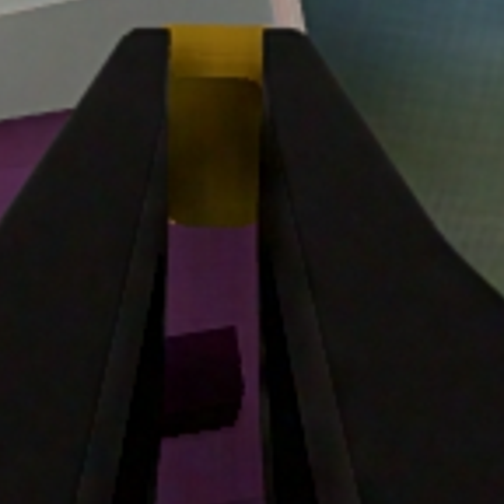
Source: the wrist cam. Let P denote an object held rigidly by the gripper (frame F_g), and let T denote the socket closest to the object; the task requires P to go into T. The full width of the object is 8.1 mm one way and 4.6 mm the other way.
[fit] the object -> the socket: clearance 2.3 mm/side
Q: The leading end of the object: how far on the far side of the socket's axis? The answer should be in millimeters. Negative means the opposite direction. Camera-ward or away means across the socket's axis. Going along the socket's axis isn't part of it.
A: 1.2
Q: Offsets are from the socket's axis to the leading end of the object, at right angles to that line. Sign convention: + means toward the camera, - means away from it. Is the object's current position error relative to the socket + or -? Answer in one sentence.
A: The error is -.
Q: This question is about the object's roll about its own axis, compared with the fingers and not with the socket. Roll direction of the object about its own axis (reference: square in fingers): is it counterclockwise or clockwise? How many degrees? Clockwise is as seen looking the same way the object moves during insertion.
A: clockwise, 1°
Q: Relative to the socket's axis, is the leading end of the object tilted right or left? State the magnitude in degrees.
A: left, 6°
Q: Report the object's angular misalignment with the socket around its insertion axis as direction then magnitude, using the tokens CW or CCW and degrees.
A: CW 8
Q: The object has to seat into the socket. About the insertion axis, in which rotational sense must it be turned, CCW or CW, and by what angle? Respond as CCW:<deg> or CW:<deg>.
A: CCW:8
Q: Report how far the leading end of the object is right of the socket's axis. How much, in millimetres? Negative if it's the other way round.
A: 5.8
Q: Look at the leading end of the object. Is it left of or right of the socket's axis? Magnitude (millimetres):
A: right, 5.8 mm
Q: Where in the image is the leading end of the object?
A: (214, 209)
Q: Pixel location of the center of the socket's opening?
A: (165, 385)
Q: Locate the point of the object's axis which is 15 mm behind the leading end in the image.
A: (216, 59)
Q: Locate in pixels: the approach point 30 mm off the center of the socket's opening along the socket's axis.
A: (119, 114)
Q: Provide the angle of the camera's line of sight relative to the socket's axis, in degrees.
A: 37°
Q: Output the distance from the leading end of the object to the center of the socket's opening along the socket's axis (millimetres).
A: 17.5 mm
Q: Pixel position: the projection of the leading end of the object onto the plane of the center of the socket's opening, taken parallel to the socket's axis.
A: (233, 359)
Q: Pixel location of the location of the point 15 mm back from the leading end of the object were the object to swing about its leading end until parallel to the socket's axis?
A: (194, 62)
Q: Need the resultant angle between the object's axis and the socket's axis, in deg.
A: 6°
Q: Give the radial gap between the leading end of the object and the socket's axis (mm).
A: 5.9 mm
